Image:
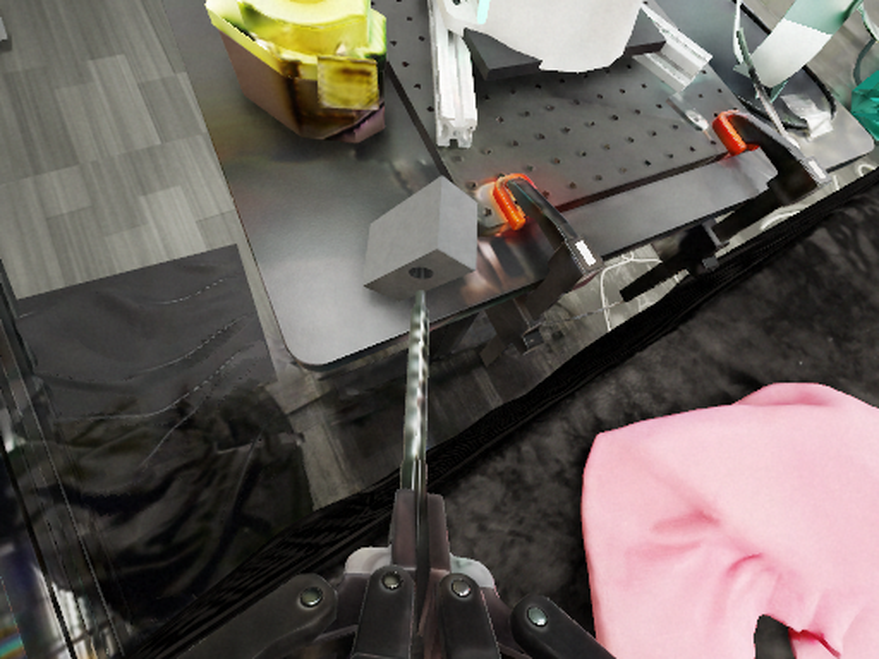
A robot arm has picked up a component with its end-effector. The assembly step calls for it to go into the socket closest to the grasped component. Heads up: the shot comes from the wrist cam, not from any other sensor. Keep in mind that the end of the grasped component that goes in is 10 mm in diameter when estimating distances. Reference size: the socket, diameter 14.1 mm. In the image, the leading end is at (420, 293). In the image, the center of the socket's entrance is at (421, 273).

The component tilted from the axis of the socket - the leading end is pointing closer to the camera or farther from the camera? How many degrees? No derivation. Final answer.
15 degrees farther

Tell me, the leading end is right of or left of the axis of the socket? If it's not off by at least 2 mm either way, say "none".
none

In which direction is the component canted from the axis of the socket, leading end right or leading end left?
left

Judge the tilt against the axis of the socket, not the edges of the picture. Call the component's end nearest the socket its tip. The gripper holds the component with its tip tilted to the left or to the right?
The tip is tilted to the left.

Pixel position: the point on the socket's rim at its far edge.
(420, 279)

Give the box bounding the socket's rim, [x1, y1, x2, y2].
[408, 266, 433, 279]

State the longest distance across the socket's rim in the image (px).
25

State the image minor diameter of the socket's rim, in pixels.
12

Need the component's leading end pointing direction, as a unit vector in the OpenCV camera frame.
[0.00, -0.82, 0.57]

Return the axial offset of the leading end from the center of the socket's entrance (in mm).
11

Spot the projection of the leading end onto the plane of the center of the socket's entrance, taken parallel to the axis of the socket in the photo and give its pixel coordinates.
(421, 276)
